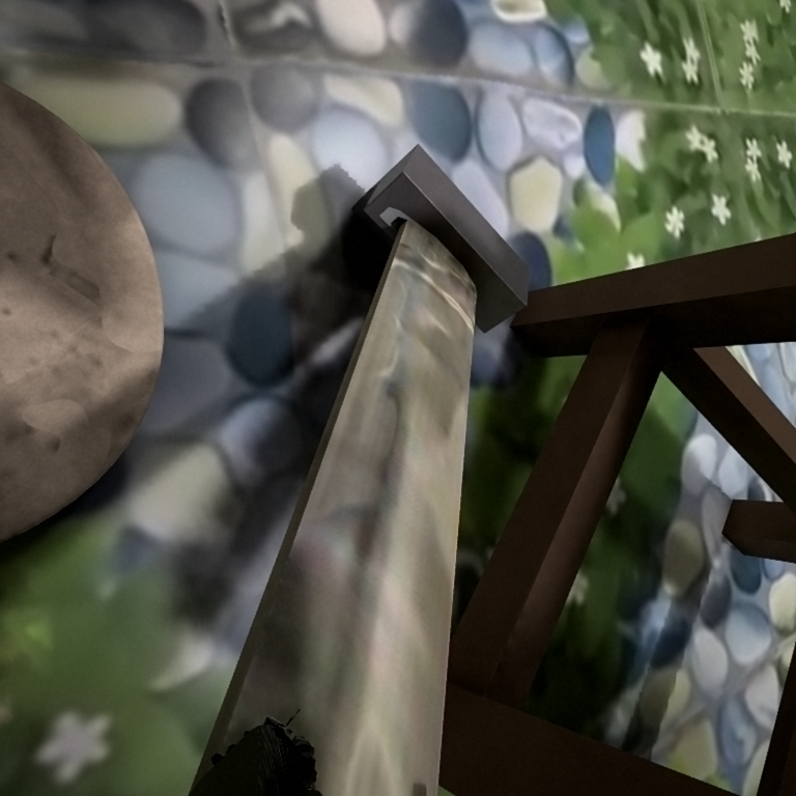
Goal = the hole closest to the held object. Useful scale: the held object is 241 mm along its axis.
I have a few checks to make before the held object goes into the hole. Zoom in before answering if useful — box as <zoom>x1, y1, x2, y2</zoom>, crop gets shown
<zoom>240, 180, 600, 540</zoom>
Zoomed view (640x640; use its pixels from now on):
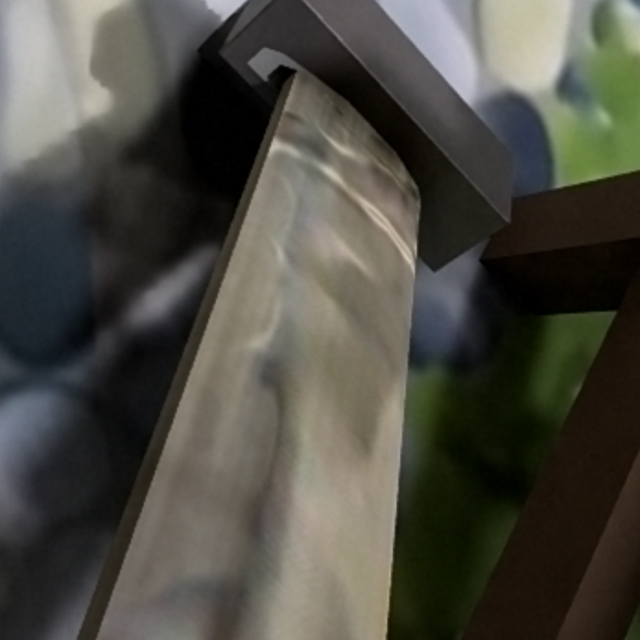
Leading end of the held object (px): (359, 138)
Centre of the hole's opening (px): (343, 132)
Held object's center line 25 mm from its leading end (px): (351, 179)
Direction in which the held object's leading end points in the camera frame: [0.14, -0.58, 0.80]

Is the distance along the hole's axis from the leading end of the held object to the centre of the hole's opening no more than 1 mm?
Yes
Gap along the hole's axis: 0.6 mm
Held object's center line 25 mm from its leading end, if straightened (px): (344, 186)
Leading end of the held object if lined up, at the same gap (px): (343, 133)
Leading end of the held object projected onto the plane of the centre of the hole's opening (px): (359, 137)

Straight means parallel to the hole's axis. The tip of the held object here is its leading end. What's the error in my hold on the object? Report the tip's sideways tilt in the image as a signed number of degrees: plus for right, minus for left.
-2°

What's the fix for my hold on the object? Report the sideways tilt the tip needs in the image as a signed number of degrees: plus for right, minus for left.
2°

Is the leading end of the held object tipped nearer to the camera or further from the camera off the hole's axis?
Further

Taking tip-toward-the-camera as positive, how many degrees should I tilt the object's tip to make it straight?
5 degrees

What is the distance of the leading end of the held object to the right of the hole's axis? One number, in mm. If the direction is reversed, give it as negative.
4.3
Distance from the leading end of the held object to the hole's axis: 4.3 mm
